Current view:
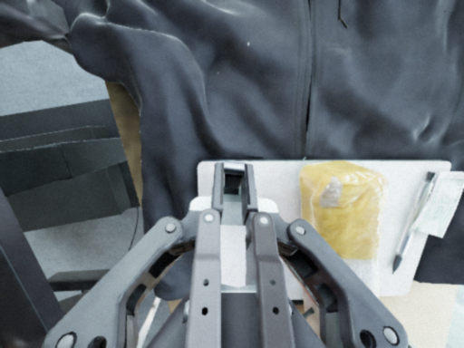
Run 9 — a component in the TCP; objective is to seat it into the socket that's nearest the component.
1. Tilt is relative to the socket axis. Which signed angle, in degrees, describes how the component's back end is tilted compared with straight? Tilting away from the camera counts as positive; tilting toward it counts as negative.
-22°
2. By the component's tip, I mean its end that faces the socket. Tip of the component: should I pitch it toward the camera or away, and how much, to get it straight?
Toward, 22°
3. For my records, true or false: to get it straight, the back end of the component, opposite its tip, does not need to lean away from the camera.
False
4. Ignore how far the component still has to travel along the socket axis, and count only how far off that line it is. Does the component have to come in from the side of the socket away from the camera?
No
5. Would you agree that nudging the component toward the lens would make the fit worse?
Yes
